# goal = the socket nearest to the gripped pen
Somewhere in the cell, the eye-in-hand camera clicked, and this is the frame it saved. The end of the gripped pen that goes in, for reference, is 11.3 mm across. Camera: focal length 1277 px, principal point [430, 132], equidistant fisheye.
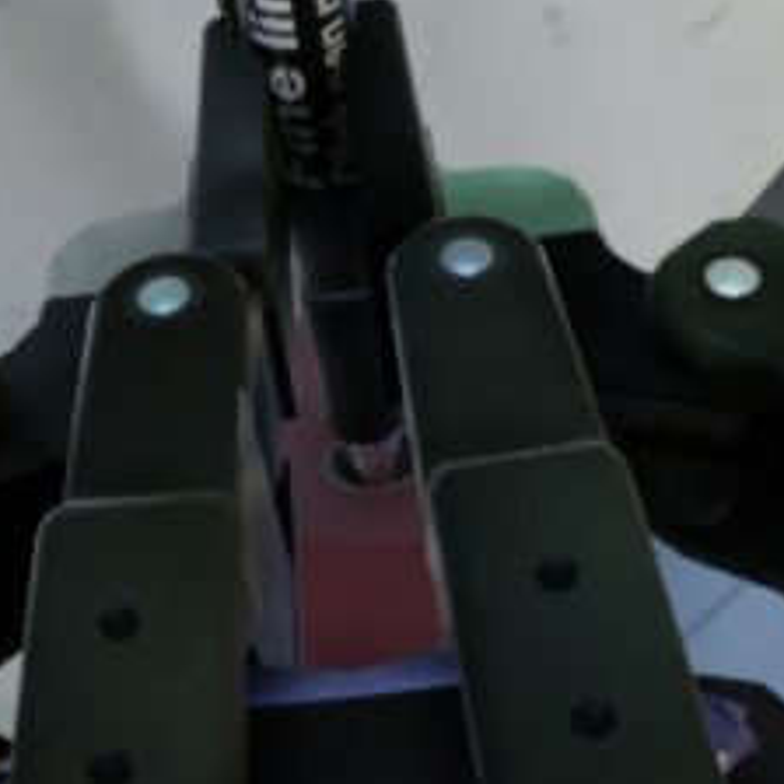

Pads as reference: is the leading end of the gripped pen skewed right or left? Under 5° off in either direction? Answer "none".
none
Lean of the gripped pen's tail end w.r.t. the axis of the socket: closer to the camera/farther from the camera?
closer
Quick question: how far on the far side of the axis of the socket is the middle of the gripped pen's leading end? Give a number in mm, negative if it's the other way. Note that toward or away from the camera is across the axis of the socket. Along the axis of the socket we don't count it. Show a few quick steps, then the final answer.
Leading end at [378, 480], socket at [376, 457]
Gap along the axis ≈ 0.5 mm
Pushed straight in, it lands at [378, 483]
Its miss has a component of 25.6 px closer to the camera
Scale that way ≈ 4.21 px/mm
Offset = 25.6 / 4.21 = 6.1 mm
Answer: -6.1
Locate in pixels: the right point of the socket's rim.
[421, 451]
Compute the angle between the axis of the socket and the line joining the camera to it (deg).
51°
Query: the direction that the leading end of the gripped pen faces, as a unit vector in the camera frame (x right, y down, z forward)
[0.06, 0.71, 0.71]
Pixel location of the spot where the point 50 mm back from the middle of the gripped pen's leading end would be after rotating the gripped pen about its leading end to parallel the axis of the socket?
[334, 180]
